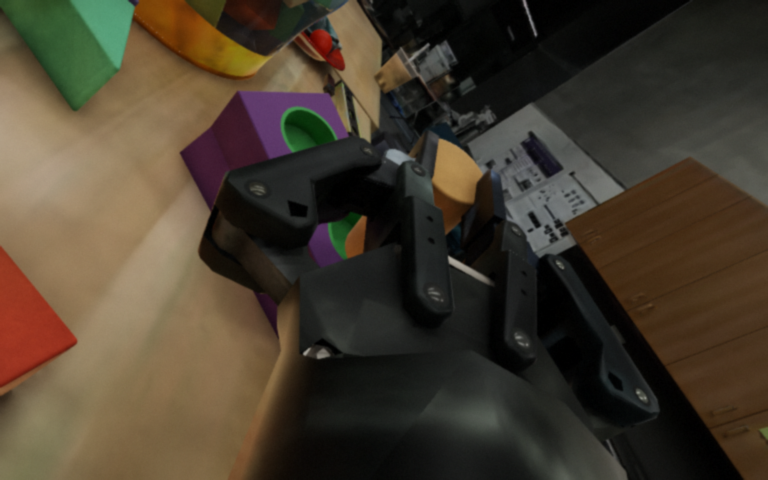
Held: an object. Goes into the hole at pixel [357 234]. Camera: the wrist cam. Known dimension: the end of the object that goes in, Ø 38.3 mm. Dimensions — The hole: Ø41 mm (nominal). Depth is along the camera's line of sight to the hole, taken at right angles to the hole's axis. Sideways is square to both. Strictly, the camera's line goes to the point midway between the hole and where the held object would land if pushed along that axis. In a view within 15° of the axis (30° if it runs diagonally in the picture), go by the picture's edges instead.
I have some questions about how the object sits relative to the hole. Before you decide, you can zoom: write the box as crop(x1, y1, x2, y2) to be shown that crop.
crop(280, 50, 610, 380)
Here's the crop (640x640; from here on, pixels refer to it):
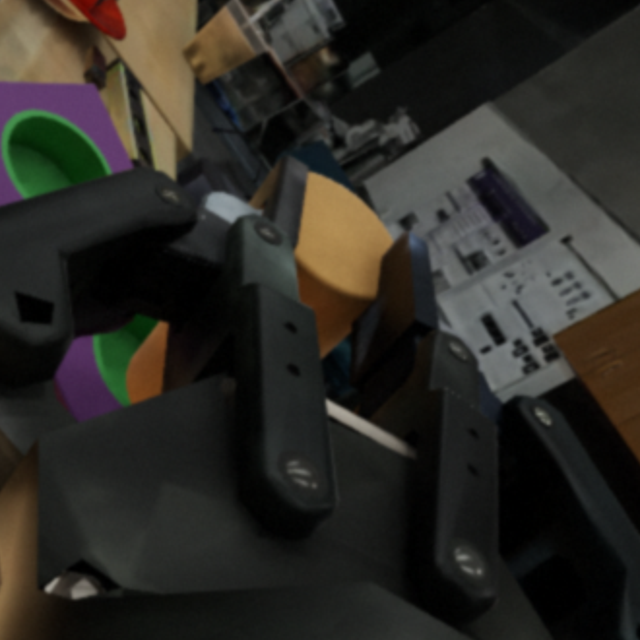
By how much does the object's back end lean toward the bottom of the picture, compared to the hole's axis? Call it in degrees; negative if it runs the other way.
-14.3
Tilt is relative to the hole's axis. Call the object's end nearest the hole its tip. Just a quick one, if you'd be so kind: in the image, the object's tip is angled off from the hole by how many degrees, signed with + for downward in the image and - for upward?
+14.3°
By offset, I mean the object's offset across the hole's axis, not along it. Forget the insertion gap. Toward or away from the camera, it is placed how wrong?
Too much toward the camera
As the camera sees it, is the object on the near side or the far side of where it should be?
the near side
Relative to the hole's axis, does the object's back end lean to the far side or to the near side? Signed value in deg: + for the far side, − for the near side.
-4.9
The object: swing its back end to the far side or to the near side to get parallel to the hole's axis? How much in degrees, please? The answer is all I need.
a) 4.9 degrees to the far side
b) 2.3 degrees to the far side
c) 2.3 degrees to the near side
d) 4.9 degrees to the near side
a
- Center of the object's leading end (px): (183, 397)
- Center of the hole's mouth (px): (149, 358)
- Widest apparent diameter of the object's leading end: 130 px
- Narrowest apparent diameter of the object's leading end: 94 px
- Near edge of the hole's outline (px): (109, 379)
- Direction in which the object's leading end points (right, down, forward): [-0.48, 0.53, 0.70]
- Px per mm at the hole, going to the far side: 2.1
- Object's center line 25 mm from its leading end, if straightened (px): (242, 366)
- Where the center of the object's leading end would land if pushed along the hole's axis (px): (132, 423)
